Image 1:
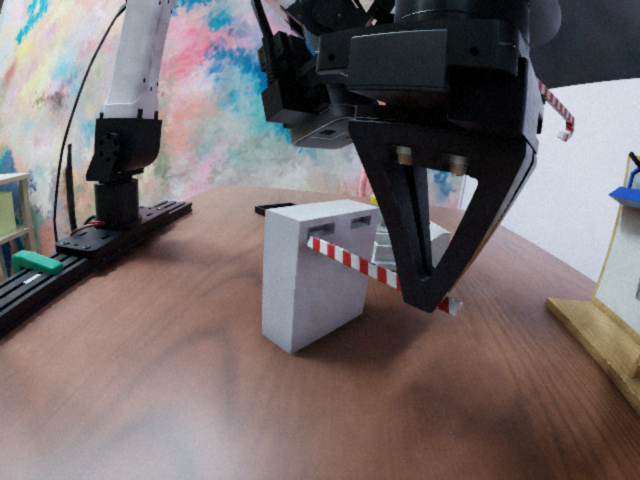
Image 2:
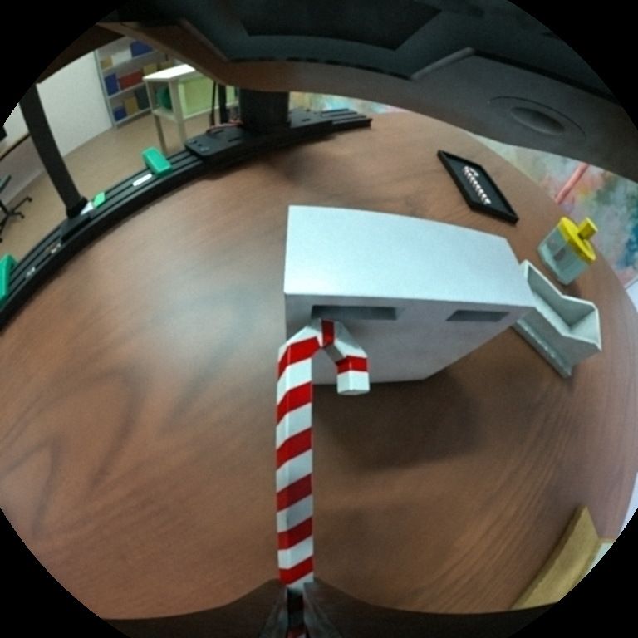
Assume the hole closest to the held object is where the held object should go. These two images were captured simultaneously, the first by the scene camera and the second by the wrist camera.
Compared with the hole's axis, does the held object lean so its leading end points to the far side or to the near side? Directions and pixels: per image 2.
near side
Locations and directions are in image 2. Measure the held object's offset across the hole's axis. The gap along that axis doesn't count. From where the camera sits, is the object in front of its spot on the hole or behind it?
behind
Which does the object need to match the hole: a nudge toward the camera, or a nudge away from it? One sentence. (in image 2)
It needs a nudge toward the camera.
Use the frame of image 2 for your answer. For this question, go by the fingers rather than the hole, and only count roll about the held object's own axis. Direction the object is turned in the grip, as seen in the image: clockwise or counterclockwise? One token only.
clockwise
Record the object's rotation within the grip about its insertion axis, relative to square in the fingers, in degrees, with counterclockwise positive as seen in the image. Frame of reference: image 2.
-23.8°
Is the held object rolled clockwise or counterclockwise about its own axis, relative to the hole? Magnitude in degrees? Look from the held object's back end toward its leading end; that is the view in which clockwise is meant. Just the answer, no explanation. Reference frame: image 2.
clockwise, 23.7 degrees
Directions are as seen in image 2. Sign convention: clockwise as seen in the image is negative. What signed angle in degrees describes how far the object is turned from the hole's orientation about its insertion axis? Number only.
-23.7
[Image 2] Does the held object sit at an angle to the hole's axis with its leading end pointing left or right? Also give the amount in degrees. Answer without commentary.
right, 1.8 degrees
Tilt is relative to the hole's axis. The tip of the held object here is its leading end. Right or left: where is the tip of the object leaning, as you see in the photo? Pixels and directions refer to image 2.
right
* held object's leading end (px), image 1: (312, 241)
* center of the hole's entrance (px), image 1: (321, 230)
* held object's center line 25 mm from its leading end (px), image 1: (343, 255)
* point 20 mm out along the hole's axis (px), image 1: (346, 239)
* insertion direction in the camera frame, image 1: [-0.73, -0.28, 0.62]
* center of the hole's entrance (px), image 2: (358, 313)
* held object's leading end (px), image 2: (324, 323)
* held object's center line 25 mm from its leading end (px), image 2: (326, 413)
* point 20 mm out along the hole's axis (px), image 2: (366, 385)
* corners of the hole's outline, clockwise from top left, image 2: (312, 304), (406, 307), (396, 320), (309, 318)
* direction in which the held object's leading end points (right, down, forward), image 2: [-0.01, -0.91, 0.42]
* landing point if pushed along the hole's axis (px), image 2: (324, 321)
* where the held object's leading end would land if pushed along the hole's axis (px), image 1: (311, 241)
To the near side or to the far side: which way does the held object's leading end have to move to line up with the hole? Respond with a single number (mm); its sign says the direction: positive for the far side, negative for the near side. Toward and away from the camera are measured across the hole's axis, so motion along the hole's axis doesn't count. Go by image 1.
5.9
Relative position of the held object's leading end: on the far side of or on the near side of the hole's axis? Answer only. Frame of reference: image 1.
near side
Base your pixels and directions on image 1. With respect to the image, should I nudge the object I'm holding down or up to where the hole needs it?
up
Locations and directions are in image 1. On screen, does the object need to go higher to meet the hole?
Yes
